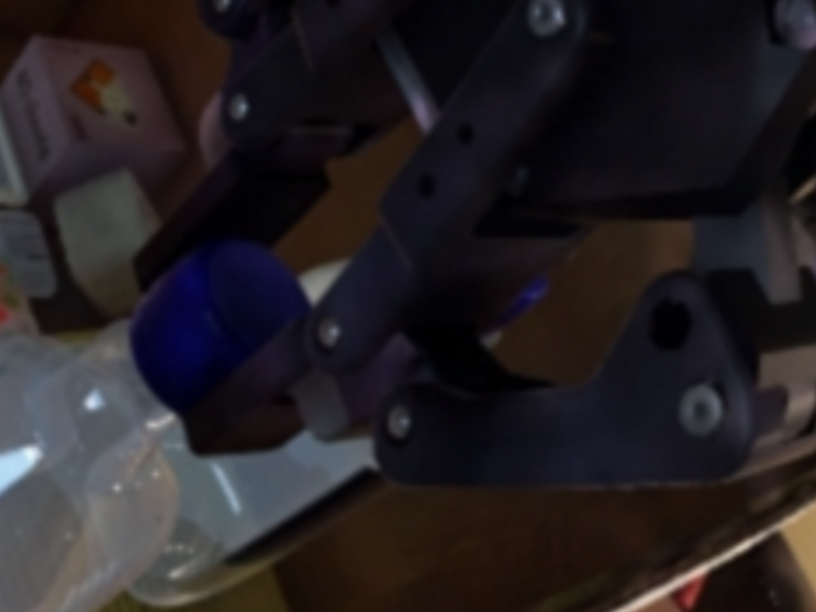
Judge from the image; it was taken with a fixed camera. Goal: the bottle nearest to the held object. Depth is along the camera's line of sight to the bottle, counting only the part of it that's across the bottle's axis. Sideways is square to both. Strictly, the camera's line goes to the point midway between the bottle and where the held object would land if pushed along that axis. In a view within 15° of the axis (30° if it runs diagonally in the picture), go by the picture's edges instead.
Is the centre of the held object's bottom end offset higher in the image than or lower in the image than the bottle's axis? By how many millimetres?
3.6 mm lower
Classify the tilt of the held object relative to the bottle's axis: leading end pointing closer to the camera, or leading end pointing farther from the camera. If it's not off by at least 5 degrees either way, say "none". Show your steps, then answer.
If it were straight, the held object would be seen about 44° from end-on
It's seen about 52° from end-on
Its tail end leans 52 - 44 = 8° farther from the camera, so its leading end points closer to the camera
So: Closer
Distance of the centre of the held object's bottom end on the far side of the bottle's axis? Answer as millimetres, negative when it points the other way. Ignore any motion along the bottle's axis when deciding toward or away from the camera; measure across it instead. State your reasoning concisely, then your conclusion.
Leading end at [187, 360], bottle at [149, 370]
Gap along the axis ≈ 4.1 mm
Pushed straight on, it lands at [176, 371]
Its miss has a component of 18.5 px farther from the camera
Scale that way ≈ 3.92 px/mm
Offset = 18.5 / 3.92 = 4.7 mm
So: 4.7
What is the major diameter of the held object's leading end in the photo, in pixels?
151
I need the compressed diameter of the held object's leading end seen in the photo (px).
96
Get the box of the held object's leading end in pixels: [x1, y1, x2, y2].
[126, 295, 244, 429]
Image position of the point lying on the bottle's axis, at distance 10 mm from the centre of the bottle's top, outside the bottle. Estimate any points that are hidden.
[177, 343]
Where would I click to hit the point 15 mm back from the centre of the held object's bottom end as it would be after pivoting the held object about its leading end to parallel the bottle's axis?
[231, 320]
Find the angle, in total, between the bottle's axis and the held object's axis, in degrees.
8
